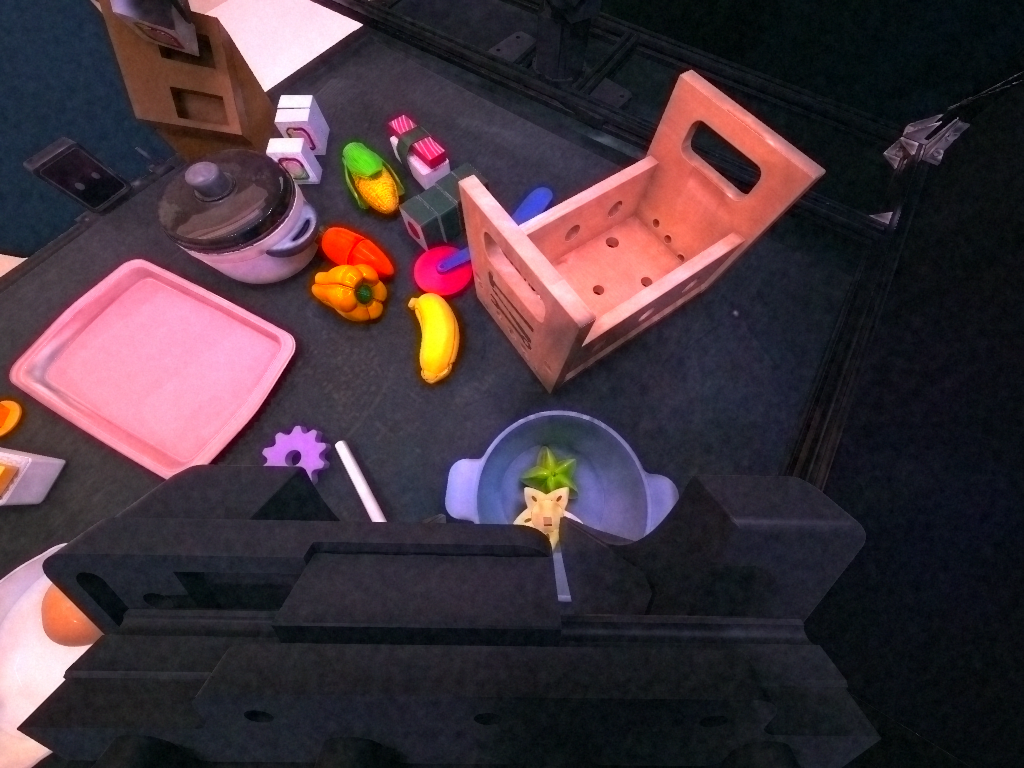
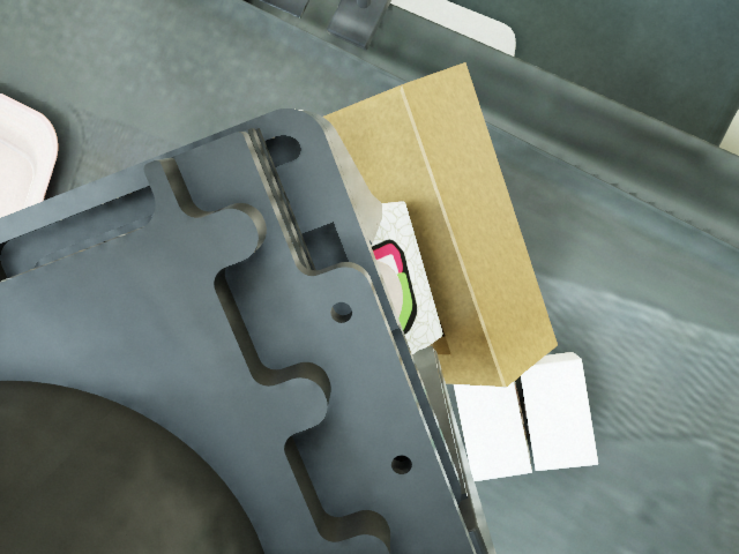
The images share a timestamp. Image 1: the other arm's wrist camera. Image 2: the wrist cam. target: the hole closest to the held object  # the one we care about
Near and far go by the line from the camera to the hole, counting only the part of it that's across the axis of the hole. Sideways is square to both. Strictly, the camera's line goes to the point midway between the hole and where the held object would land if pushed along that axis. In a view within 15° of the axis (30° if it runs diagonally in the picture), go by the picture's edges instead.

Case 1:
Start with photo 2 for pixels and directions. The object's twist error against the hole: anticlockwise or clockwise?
The twist error is clockwise.
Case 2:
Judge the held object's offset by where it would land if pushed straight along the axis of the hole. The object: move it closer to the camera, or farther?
Farther
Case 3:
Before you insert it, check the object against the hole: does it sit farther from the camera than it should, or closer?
Closer
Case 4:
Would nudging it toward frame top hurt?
Yes
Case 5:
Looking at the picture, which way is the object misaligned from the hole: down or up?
Up
